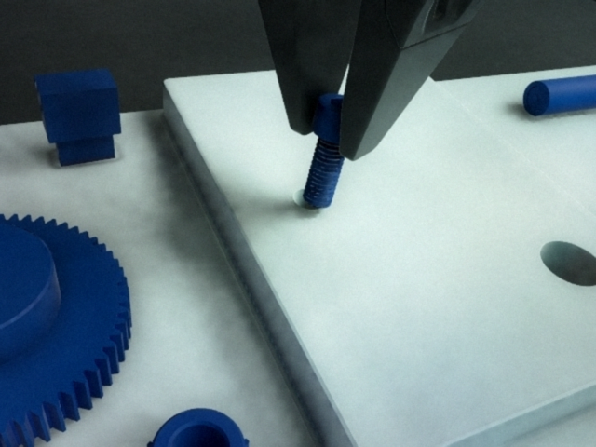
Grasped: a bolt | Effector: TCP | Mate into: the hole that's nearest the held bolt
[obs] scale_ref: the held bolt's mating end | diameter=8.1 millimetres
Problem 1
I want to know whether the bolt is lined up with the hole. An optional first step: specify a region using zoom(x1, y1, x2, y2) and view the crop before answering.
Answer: zoom(200, 70, 380, 250)
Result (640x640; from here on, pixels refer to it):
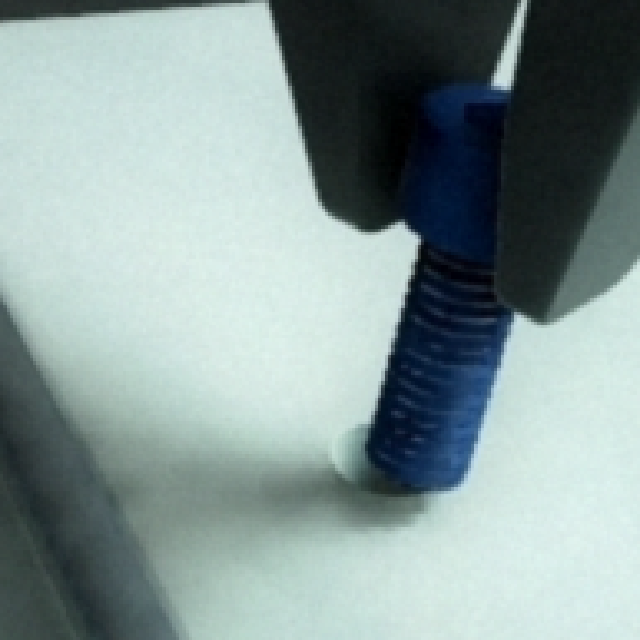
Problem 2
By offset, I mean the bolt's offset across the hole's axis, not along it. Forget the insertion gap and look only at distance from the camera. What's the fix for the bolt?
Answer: Move it away from the camera.
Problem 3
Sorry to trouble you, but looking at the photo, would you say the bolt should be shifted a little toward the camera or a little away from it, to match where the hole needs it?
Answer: away
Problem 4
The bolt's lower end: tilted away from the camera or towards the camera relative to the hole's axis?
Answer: Towards
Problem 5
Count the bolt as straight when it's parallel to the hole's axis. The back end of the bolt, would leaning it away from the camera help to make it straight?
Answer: No
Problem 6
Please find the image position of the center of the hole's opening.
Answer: (389, 457)
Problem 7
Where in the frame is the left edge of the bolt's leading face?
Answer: (362, 450)
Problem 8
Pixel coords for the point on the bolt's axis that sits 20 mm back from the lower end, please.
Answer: (480, 230)
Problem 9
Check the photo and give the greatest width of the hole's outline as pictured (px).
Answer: 114 px
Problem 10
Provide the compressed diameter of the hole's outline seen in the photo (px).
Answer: 70 px
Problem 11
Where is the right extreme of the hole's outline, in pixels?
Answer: (446, 468)
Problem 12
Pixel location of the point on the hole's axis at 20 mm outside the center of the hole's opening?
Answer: (429, 242)
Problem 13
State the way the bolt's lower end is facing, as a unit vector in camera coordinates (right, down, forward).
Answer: [-0.21, 0.80, 0.56]
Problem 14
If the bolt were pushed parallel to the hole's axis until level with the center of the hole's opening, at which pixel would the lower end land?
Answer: (409, 493)
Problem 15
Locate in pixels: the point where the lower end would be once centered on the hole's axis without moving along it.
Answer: (395, 428)
